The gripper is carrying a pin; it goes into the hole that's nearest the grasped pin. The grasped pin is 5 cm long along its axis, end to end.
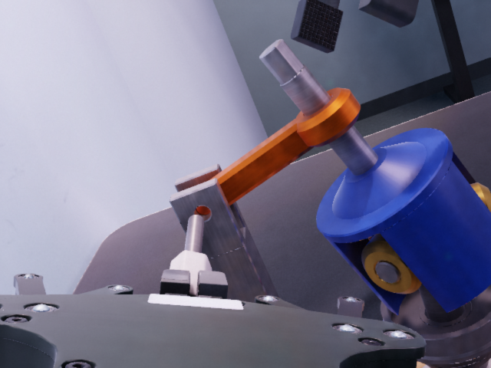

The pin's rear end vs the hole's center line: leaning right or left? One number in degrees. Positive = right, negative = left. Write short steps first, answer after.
Leading end at (196, 219)
30 mm back along its center line: (191, 269)
If it were straight, that would be at (188, 259)
The difference has a component of 5.0 px right
At about 3.0 px/mm, that's 5.0 / 3.0 = 1.7 mm
Its rear end leans asin(1.7 / 30) = 3° that way, so its leading end points left
Answer: 3

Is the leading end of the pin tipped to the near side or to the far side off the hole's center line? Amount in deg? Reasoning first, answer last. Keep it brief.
Leading end at (196, 219)
30 mm back along its center line: (191, 269)
If it were straight, that would be at (188, 259)
The difference has a component of 9.4 px to the far side
At about 2.6 px/mm, that's 9.4 / 2.6 = 3.6 mm
Its rear end leans asin(3.6 / 30) = 7° that way, so its leading end points to the near side
Answer: Near side, 7 deg
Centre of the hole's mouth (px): (202, 213)
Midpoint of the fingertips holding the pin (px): (191, 297)
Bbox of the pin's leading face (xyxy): [188, 213, 204, 226]
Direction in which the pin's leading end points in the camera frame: [-0.01, -0.50, 0.87]
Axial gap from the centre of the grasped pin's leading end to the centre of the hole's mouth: 6.4 mm
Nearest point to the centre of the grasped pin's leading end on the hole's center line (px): (201, 220)
